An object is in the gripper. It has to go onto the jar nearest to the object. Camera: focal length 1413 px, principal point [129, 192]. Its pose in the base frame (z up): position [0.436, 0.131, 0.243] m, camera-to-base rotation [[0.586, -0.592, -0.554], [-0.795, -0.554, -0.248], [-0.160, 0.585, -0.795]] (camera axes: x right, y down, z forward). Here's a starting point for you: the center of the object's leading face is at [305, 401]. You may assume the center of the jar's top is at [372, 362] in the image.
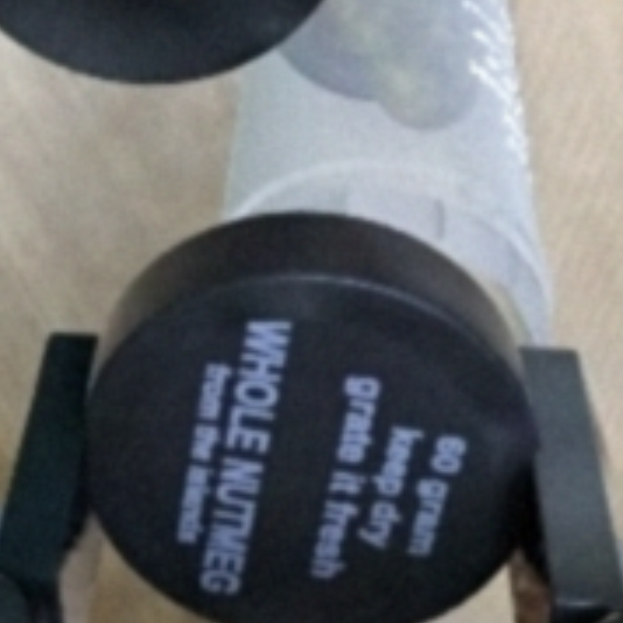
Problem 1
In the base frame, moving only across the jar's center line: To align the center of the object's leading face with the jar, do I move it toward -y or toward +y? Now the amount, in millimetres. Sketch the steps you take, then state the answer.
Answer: Move to the right ≈ 7.8 mm, along [0.63, -0.78, 0.00]
Move further from the camera ≈ 10.3 mm, along [-0.78, -0.63, 0.00]
y: 7.8 × -0.78 + 10.3 × -0.63 = -12.6 mm
Answer: 12.6 mm -y
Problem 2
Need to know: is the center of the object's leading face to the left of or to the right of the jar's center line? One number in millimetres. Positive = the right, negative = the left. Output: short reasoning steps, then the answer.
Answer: Leading end at [305, 401], jar at [372, 362]
Gap along the axis ≈ 18.8 mm
Pushed straight on, it lands at [314, 297]
Its miss has a component of 61.6 px to the left
Scale that way ≈ 7.84 px/mm
Offset = 61.6 / 7.84 = 7.9 mm
Answer: -7.9
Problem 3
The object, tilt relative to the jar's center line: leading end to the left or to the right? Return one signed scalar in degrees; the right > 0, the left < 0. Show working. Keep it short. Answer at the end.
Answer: Leading end at [305, 401]
10 mm back along its center line: [305, 454]
If it were straight, that would be at [299, 464]
The difference has a component of 4.9 px to the right
At about 9.11 px/mm, that's 4.9 / 9.11 = 0.5 mm
Its rear end leans asin(0.5 / 10) = 3° that way, so its leading end points to the left
Answer: -3
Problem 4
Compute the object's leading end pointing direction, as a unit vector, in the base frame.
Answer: [-0.16, -0.06, -0.99]
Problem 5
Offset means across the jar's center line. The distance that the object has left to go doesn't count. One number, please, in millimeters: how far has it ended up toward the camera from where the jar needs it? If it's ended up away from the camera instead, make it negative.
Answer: +10.3 mm
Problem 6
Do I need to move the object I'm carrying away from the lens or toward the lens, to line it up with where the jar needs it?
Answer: I need to move it away from the lens.
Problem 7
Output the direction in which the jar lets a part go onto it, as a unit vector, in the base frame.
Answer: [0.00, 0.00, -1.00]
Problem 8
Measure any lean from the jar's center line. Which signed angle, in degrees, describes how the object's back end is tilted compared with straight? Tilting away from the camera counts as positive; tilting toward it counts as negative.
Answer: -9°
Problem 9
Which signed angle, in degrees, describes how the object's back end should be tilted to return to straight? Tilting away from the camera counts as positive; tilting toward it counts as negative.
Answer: +9°
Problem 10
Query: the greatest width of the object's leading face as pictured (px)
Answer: 434
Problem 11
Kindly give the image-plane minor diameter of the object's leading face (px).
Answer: 356
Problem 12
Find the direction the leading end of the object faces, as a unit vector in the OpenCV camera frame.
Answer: [0.11, -0.45, 0.89]
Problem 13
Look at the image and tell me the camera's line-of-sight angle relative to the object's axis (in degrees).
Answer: 35
